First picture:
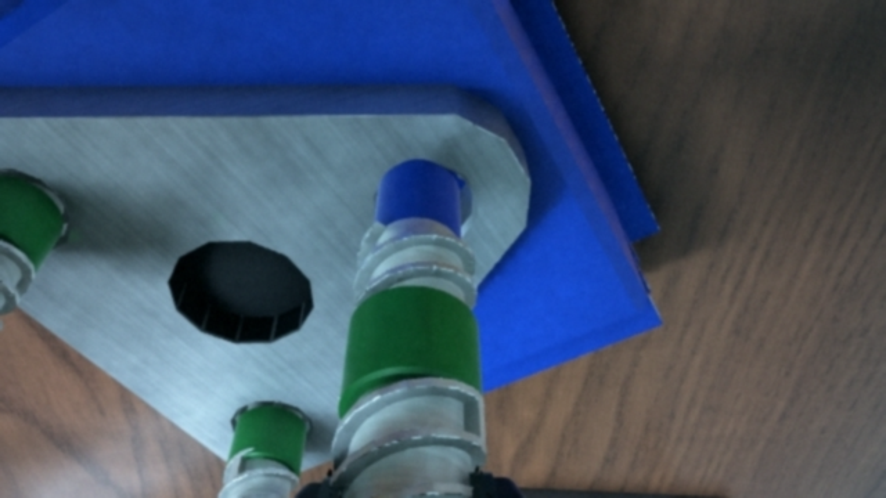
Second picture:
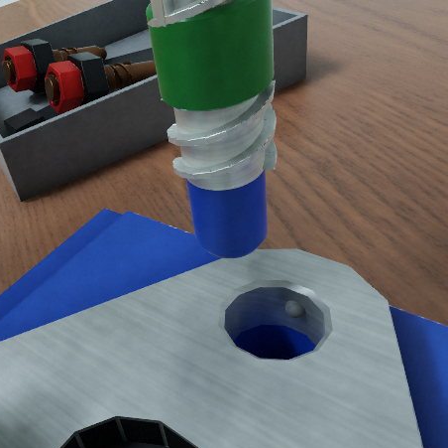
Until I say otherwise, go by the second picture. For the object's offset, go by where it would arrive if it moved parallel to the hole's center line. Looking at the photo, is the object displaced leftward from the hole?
Yes

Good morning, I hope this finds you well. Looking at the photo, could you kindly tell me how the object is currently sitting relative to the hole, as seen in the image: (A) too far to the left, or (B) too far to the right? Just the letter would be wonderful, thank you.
A

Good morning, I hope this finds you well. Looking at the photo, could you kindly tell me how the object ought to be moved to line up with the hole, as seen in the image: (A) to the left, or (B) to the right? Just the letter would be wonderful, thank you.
B

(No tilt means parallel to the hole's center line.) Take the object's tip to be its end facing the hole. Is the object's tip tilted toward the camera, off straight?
No.

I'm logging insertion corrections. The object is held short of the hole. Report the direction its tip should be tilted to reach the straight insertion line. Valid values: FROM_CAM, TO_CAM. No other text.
TO_CAM

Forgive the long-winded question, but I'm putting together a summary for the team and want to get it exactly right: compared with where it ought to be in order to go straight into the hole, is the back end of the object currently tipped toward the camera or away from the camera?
Toward

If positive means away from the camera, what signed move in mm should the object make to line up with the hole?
-12 mm

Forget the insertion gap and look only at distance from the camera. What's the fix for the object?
Move it toward the camera.
